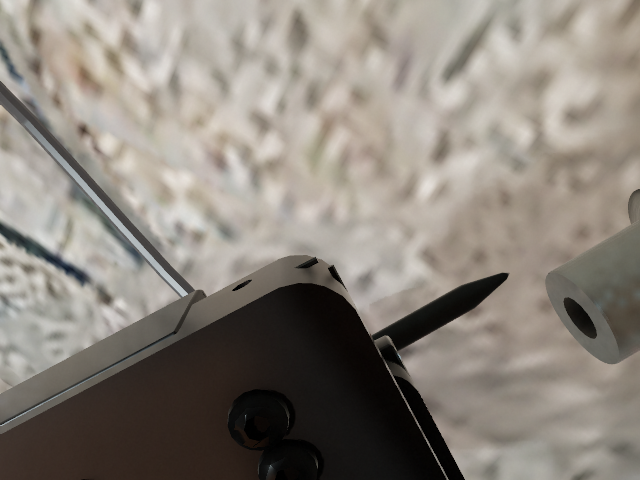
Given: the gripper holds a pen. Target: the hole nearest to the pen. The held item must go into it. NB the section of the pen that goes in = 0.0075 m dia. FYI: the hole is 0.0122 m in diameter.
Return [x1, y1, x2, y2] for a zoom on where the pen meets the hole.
[400, 140, 620, 360]
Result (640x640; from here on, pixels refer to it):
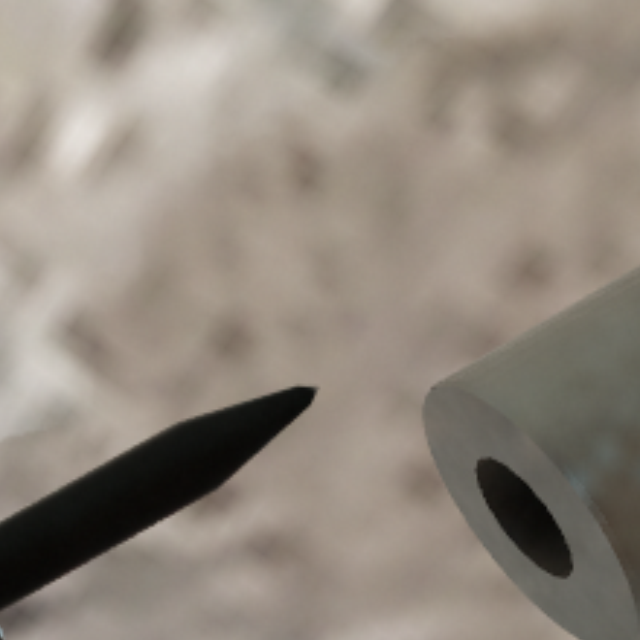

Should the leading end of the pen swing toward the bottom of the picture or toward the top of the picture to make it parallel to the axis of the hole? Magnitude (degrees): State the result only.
1 deg up

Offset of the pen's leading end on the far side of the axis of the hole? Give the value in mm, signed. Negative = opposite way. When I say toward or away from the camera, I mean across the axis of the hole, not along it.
8

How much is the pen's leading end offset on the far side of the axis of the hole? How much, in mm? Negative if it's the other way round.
8
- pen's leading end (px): [320, 385]
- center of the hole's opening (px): [522, 517]
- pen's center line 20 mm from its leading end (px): [142, 486]
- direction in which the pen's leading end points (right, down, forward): [0.87, -0.48, 0.03]
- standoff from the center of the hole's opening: 6 mm
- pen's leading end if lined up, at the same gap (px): [466, 550]
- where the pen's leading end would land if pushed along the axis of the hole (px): [372, 355]
